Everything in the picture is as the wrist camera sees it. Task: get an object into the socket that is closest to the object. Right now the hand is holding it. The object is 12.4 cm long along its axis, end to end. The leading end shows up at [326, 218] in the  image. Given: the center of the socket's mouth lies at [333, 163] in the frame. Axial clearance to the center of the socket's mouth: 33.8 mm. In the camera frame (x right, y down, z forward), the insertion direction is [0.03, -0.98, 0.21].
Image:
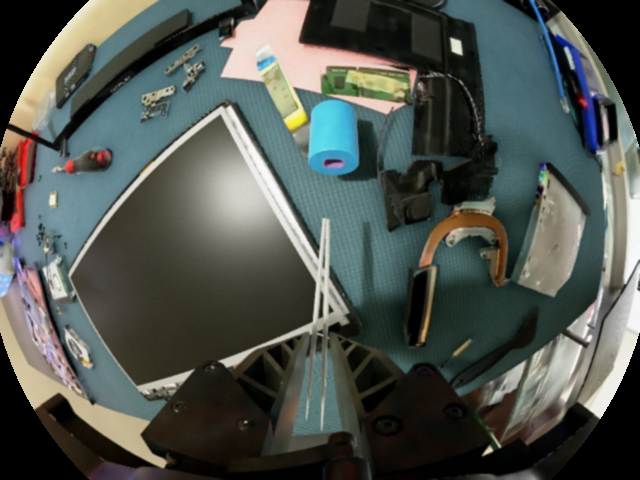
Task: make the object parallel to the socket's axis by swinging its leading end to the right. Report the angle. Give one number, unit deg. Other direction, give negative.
-2
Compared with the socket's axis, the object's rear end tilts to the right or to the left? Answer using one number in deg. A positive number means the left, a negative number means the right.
2
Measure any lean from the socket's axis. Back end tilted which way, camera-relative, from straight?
Away from the camera.
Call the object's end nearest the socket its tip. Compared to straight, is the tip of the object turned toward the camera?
Yes
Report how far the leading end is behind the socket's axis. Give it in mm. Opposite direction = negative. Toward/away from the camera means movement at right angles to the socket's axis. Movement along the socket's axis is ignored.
-3.5
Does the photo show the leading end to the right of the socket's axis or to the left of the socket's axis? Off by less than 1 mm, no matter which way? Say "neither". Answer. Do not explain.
Left
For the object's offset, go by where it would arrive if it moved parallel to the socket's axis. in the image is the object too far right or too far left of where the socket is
too far left
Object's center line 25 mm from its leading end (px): [323, 269]
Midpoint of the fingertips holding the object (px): [319, 335]
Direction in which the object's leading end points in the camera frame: [0.05, -1.00, 0.08]
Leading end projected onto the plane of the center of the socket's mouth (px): [327, 160]
